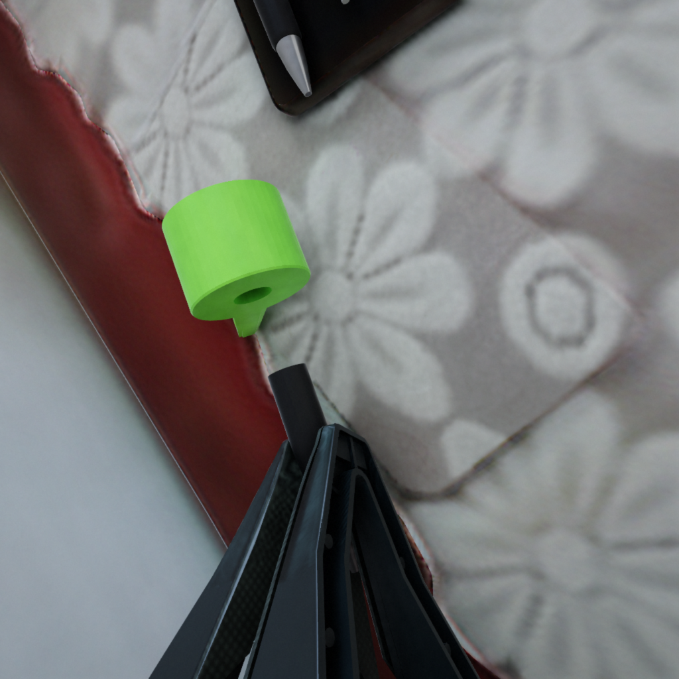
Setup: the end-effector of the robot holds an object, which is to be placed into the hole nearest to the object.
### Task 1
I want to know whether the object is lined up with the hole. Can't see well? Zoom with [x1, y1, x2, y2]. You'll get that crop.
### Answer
[90, 210, 390, 510]
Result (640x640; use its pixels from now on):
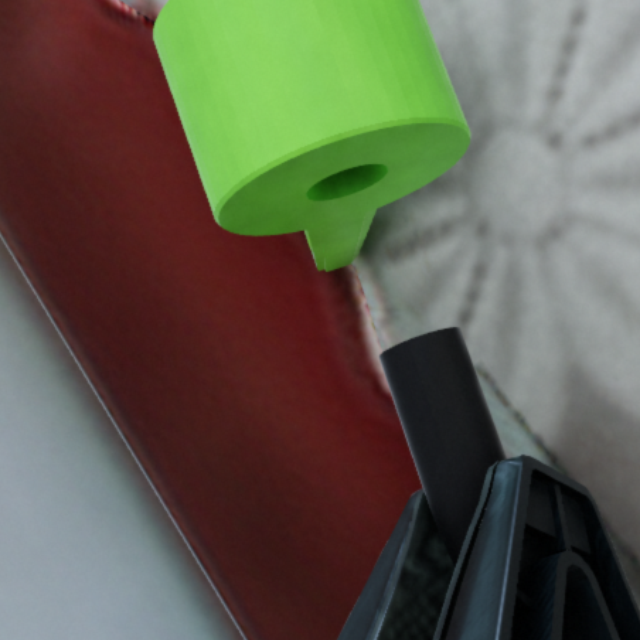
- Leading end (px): (419, 343)
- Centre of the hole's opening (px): (347, 182)
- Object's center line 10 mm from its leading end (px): (447, 422)
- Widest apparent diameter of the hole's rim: 87 px
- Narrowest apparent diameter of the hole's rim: 25 px
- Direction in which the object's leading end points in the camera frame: [-0.34, -0.92, 0.18]
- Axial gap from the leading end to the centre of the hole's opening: 24.2 mm
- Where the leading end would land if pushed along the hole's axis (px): (352, 158)
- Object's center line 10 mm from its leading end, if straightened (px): (449, 422)
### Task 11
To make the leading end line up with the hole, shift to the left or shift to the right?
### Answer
Left
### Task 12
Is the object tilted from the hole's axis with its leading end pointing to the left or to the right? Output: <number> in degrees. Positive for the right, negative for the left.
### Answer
+1
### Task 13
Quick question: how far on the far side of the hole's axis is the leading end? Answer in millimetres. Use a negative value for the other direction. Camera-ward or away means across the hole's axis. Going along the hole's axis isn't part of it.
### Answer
-8.9
